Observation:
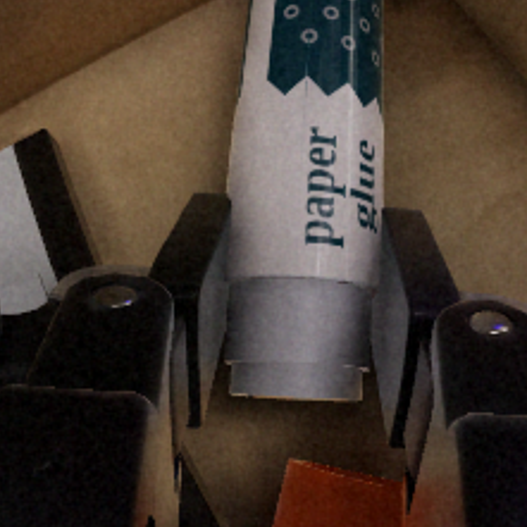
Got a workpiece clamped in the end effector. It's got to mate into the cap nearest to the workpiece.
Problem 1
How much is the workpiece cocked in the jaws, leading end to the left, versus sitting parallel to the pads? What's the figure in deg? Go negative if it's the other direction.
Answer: -1.2

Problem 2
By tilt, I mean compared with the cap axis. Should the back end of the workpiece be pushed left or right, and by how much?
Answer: Right, 12.6°

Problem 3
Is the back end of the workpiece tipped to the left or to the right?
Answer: left

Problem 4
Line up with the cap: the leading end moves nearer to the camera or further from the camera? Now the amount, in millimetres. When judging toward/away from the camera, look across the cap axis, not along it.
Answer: Unclear from this view: somewhere between 7.0 mm nearer and 11.0 mm further. I'd look again from closer, or from another side.

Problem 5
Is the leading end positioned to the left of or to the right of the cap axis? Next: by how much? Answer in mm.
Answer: Left, 15.3 mm

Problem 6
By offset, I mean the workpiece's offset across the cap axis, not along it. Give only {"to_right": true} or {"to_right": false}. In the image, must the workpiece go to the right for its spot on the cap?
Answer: {"to_right": true}

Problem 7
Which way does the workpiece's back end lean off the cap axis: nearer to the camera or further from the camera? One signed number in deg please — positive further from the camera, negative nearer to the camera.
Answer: -2.5
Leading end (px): (295, 398)
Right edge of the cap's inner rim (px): (453, 495)
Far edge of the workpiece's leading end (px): (299, 399)
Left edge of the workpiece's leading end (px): (230, 394)
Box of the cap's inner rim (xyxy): [300, 461, 453, 496]
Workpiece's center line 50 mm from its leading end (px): (309, 112)
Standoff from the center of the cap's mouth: 9.7 mm
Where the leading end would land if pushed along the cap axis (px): (280, 456)
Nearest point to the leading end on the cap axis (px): (391, 421)
